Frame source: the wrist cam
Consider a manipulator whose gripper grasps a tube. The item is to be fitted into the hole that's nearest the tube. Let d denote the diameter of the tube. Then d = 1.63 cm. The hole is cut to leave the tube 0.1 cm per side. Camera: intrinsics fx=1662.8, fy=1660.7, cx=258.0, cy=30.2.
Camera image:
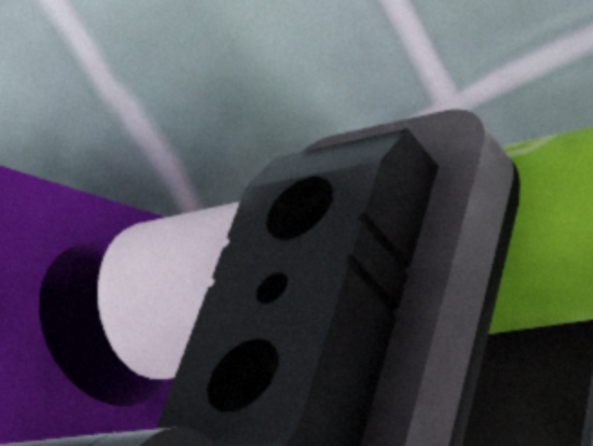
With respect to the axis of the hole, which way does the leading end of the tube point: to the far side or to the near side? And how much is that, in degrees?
3° to the near side
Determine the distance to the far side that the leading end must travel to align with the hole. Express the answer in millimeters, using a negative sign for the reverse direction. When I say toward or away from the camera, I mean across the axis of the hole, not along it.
0.0
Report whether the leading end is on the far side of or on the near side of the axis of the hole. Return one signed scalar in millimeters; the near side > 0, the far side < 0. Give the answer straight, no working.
0.0
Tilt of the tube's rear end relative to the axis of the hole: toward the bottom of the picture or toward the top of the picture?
down
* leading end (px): [147, 301]
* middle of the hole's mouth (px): [109, 322]
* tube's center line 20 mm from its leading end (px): [298, 274]
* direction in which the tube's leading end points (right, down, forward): [-0.78, 0.23, 0.58]
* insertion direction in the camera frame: [-0.65, 0.44, 0.62]
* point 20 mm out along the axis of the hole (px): [228, 256]
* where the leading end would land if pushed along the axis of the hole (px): [109, 322]
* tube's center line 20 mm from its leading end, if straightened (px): [272, 231]
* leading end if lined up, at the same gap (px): [147, 301]
